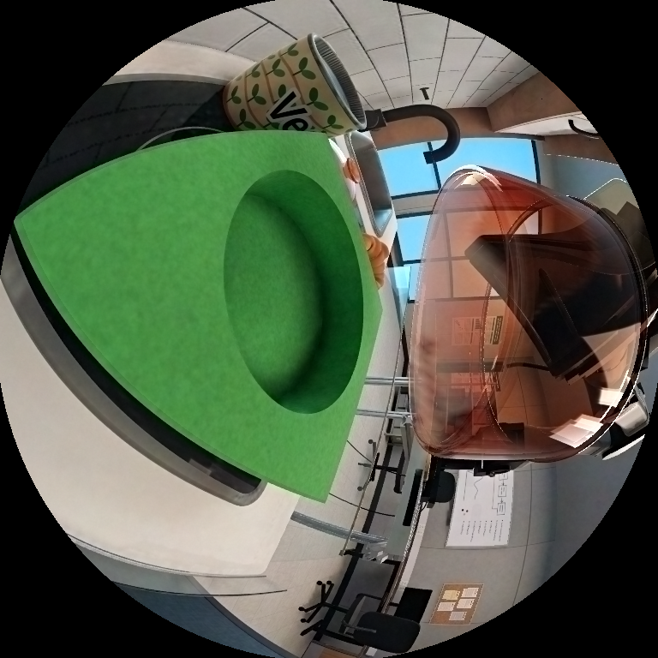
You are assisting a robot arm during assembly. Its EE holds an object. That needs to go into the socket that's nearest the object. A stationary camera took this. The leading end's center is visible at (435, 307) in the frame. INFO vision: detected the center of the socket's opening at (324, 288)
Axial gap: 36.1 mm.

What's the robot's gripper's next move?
Tilt the object's back end 11° toward the top of the picture and 15° nearer to the camera, pivoting on its leading end. Move the object 9 mm toward the top of the picture and 2 mm further from the camera. Then guide it straight in.
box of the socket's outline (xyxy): [225, 170, 363, 414]
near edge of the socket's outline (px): (224, 290)
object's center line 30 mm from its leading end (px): (518, 321)
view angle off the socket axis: 62°
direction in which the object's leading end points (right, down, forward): [-0.98, -0.13, 0.18]
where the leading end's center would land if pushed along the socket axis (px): (323, 314)
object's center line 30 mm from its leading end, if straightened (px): (532, 304)
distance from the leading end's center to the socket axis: 9 mm
